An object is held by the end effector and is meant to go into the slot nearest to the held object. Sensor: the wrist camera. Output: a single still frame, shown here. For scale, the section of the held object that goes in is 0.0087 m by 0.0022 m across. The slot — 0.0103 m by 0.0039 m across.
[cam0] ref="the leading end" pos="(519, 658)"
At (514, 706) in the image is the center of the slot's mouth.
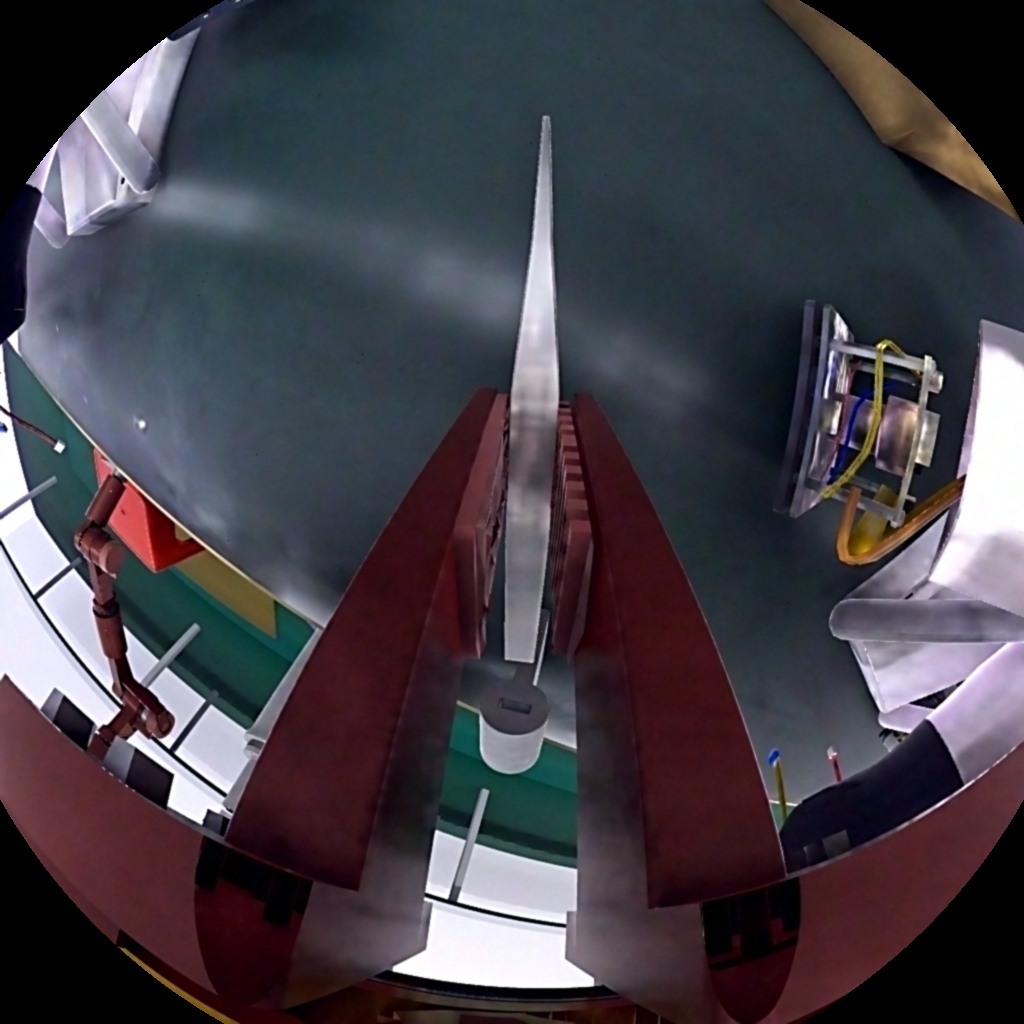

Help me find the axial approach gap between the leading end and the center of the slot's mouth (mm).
28.9
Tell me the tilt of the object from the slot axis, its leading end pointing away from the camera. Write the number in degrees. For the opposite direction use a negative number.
4.3
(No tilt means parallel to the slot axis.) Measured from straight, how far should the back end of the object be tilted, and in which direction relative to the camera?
4.3°, away from the camera
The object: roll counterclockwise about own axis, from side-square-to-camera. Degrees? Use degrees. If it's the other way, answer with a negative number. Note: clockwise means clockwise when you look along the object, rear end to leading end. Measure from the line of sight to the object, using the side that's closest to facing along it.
-2.8
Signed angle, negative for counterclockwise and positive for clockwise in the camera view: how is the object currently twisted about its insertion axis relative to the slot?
-7.7°
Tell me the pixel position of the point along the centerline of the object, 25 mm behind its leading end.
(524, 599)
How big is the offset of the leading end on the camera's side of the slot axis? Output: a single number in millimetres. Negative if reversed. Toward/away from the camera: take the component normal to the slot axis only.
2.0
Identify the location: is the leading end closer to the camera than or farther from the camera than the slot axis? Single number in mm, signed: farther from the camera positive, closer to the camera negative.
-2.0
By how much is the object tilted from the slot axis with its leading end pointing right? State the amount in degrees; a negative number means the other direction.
0.7
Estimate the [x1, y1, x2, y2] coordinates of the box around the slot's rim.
[498, 698, 530, 714]
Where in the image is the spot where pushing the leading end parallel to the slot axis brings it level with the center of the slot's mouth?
(513, 710)
